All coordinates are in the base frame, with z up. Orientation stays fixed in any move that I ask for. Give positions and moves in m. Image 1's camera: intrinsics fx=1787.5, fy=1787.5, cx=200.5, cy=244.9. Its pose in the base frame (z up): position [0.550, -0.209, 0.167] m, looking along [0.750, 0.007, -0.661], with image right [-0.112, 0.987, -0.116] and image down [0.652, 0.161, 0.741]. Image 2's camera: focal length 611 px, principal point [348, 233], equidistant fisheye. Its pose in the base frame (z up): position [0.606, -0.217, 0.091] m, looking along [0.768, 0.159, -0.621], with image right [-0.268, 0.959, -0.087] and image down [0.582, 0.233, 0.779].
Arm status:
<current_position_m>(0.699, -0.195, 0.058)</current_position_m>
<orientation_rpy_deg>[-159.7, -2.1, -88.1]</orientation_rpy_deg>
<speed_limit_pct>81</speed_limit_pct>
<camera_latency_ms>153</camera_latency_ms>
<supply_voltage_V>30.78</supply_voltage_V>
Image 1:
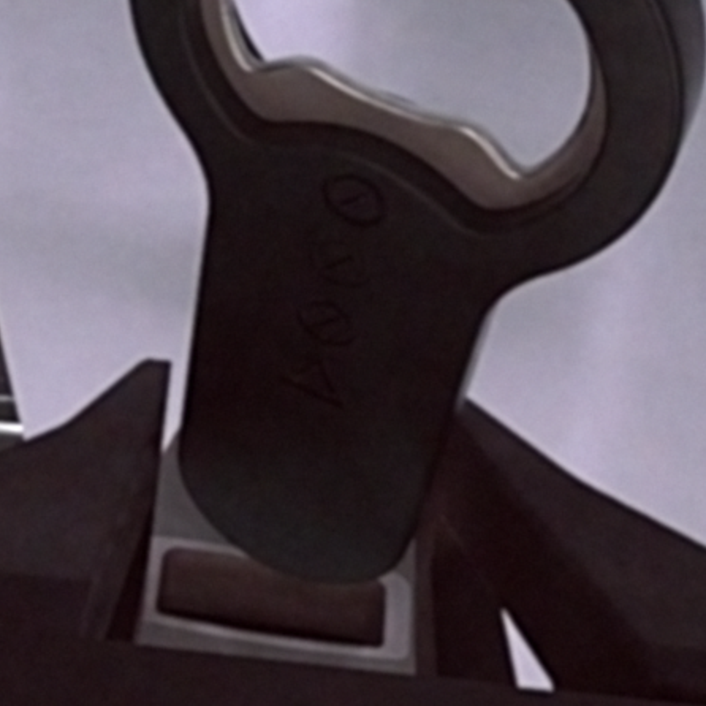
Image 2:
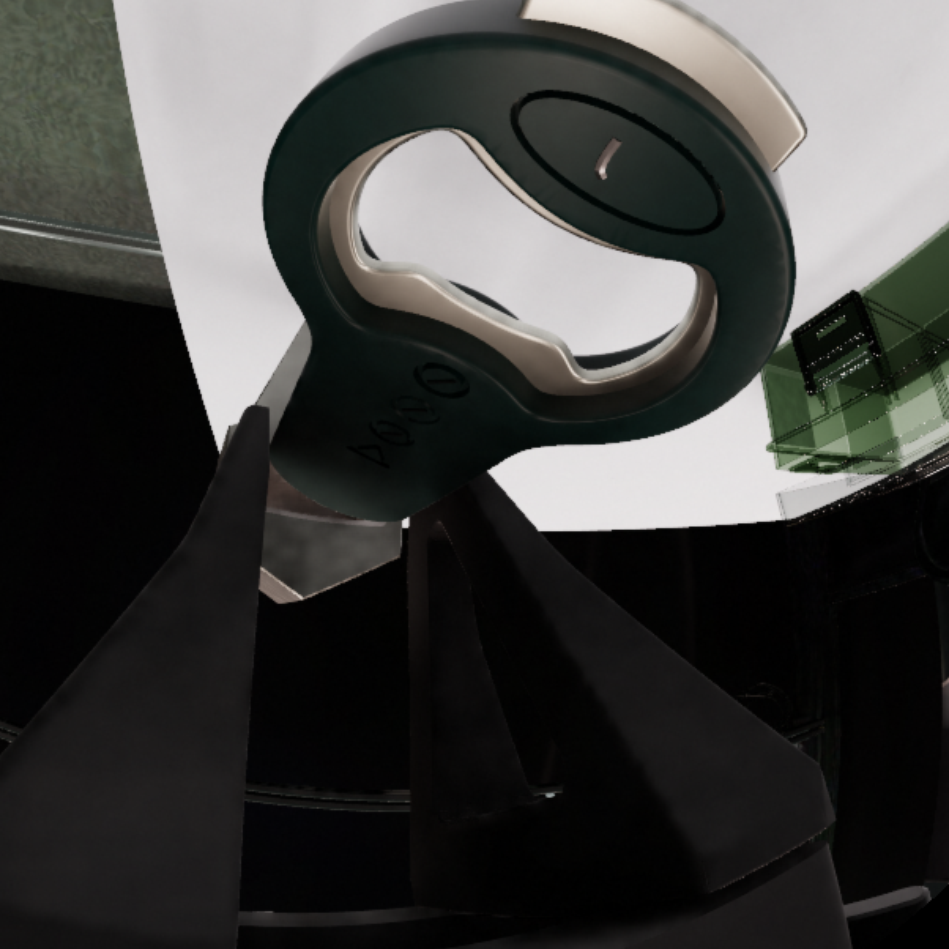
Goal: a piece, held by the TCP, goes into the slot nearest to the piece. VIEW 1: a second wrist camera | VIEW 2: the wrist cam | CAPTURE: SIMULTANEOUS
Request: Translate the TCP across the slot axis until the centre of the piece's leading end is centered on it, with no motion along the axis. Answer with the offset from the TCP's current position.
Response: (0.000, 0.000, -0.002)
